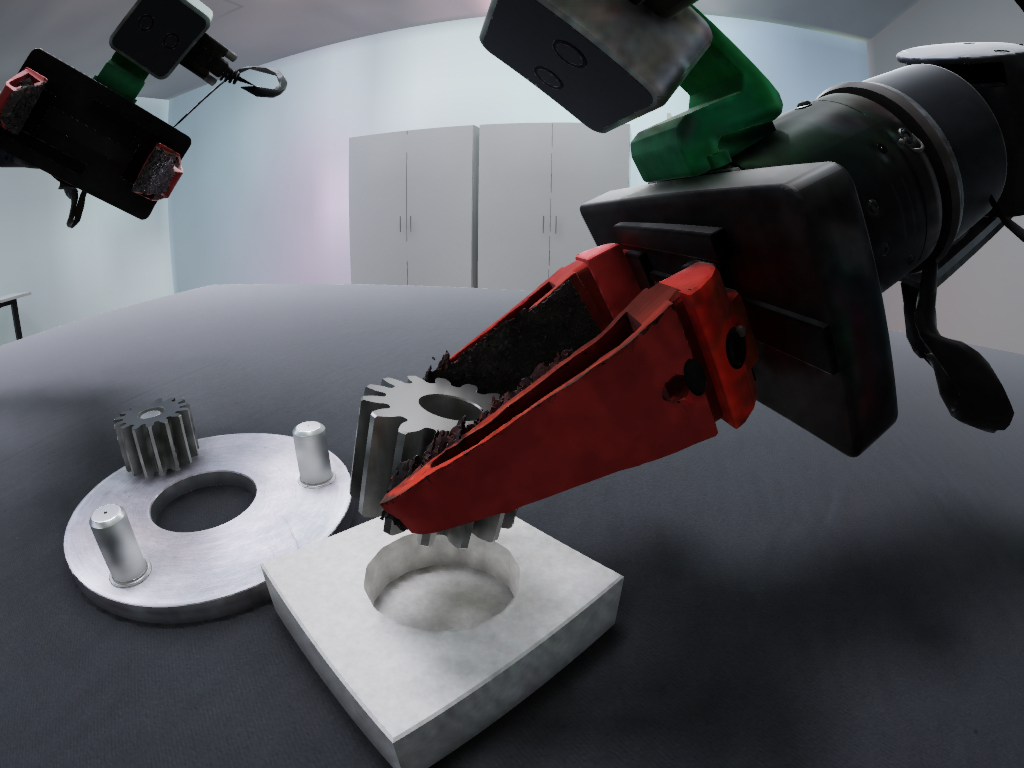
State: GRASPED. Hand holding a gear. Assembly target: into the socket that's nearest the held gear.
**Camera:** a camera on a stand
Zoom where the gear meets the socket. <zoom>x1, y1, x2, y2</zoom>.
<zoom>290, 338, 720, 768</zoom>
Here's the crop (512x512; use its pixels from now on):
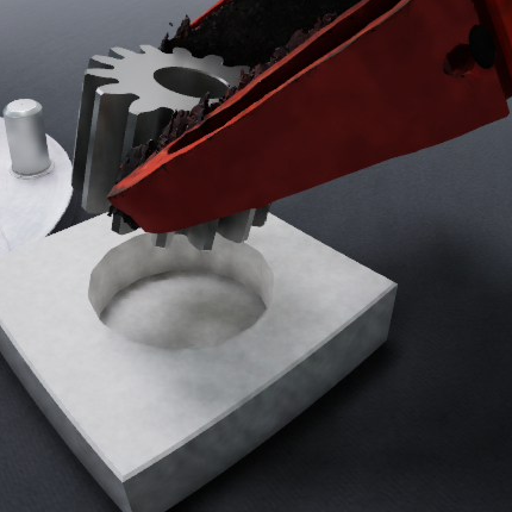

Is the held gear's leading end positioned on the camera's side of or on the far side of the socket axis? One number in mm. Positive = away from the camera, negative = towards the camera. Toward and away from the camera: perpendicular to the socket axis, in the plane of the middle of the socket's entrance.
-2

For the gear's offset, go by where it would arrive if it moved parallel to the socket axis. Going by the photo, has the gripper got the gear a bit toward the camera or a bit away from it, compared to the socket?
A bit toward the camera, 2 mm.

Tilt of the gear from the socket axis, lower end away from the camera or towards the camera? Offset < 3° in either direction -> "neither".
neither

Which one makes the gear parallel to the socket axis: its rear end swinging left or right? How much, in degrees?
Left, 13°

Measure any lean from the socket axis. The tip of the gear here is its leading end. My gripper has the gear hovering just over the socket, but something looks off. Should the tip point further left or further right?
Further right.
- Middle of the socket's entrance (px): [180, 281]
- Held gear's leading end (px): [170, 190]
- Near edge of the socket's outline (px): [187, 349]
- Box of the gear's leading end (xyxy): [70, 143, 266, 252]
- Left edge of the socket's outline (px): [87, 285]
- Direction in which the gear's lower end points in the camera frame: [-0.23, 0.93, 0.28]
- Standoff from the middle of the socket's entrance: 28 mm
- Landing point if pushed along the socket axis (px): [178, 288]
